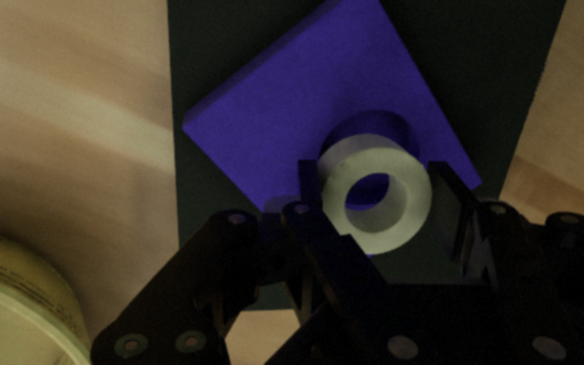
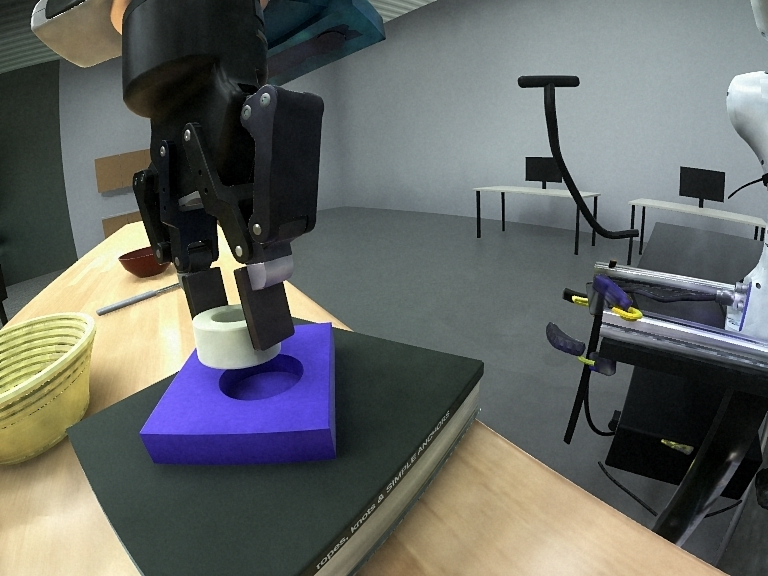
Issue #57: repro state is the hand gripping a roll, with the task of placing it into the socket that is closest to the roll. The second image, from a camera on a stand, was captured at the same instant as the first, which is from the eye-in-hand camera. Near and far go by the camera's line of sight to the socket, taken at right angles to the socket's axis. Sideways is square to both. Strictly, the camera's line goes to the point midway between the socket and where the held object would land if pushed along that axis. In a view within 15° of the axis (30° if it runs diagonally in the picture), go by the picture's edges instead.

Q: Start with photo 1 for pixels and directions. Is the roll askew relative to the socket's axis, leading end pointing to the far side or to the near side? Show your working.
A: If it were straight, the roll would be seen about 33° from end-on
It's seen about 27° from end-on
Its tail end leans 33 - 27 = 6° to the near side, so its leading end points to the far side
So: Far side
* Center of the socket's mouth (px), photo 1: (369, 159)
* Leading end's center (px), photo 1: (361, 184)
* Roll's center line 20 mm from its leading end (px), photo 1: (376, 203)
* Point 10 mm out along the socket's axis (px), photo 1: (376, 169)
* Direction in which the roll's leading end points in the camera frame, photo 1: [-0.13, -0.36, 0.92]
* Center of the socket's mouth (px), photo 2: (260, 374)
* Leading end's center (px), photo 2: (239, 352)
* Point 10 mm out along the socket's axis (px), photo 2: (256, 358)
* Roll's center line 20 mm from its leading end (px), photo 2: (234, 314)
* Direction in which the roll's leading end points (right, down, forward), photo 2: [0.02, 0.98, 0.22]
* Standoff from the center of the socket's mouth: 13.8 mm
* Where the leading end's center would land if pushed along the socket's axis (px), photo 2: (245, 375)
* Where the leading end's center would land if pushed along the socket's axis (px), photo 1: (352, 170)
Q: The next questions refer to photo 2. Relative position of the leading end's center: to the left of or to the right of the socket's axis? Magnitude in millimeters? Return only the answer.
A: Left, 7.9 mm
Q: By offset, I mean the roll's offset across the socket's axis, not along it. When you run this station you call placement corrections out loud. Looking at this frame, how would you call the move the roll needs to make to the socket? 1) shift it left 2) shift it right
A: 2
